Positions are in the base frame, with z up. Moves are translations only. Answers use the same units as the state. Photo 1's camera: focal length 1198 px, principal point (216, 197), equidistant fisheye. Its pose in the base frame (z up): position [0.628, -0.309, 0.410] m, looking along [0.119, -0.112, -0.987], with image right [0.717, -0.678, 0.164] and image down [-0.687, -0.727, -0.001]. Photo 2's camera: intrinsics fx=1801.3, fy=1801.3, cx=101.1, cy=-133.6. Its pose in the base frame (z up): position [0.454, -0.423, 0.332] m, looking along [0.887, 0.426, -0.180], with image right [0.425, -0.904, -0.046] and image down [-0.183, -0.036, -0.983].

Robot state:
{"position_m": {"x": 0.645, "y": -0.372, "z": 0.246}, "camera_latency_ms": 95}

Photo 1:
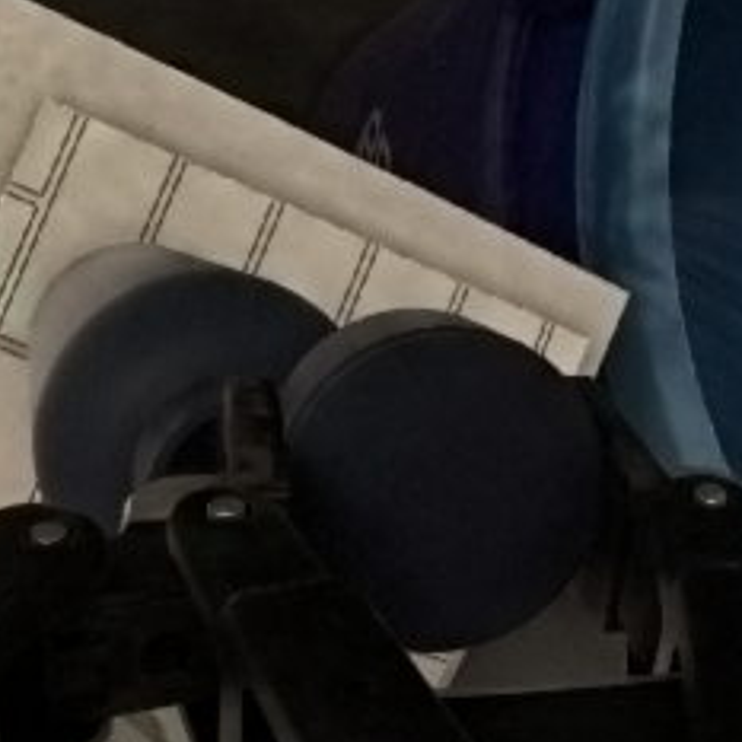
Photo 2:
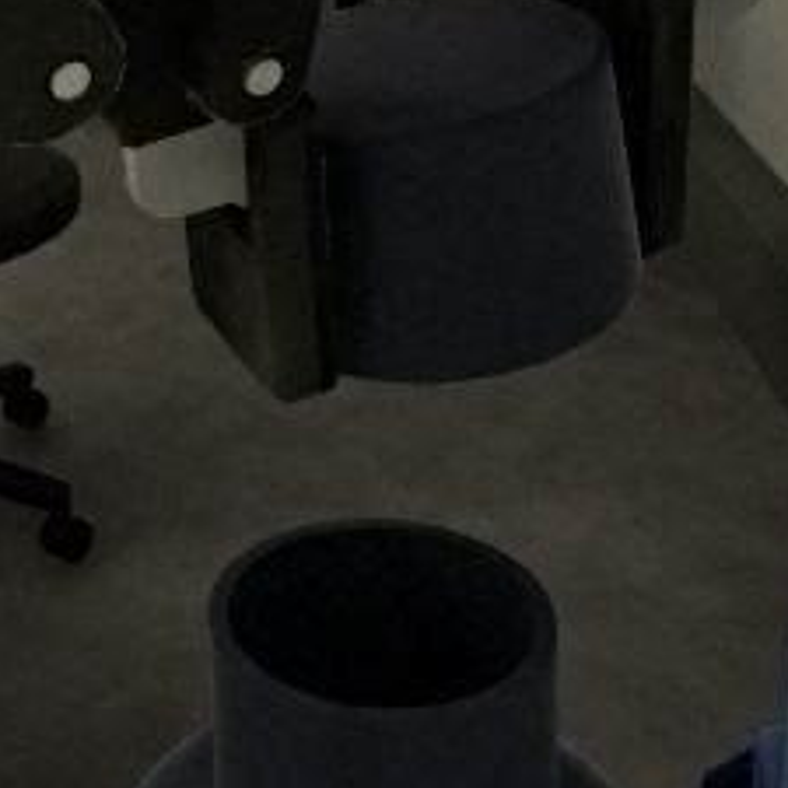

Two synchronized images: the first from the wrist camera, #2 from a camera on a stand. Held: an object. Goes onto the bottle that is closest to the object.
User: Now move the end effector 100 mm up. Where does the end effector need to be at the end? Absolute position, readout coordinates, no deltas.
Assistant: {"x": 0.645, "y": -0.372, "z": 0.346}
